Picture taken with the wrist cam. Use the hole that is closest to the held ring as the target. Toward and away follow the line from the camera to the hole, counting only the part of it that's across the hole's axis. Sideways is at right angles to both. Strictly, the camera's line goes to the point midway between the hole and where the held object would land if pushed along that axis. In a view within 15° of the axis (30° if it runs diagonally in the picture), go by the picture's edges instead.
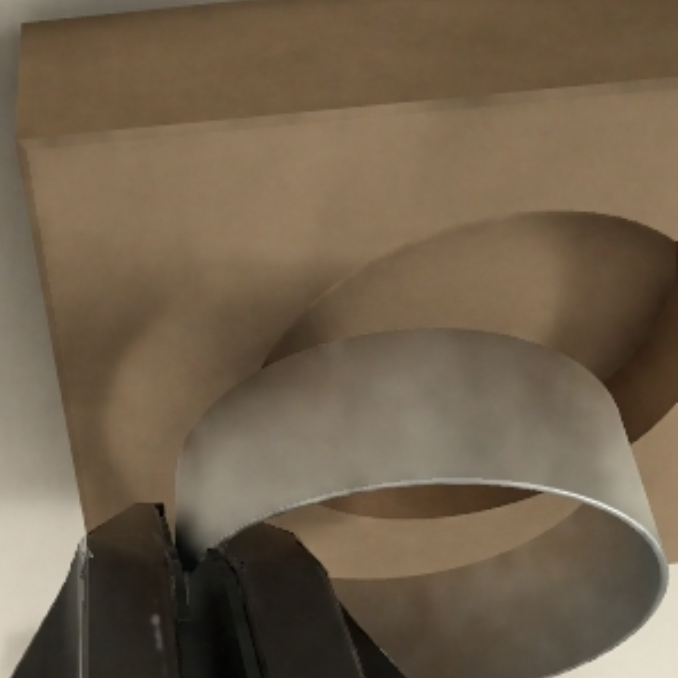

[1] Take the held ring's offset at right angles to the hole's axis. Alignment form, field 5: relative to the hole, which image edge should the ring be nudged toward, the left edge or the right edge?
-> Right edge
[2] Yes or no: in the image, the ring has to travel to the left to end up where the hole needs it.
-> No
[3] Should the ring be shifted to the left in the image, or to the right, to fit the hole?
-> It should be shifted to the right.
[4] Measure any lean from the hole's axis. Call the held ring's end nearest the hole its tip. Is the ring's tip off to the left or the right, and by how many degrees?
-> The right, 5°
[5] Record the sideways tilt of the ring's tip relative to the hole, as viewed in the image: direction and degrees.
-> Right, 5°
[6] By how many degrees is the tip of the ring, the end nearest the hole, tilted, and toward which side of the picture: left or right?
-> 5° to the right
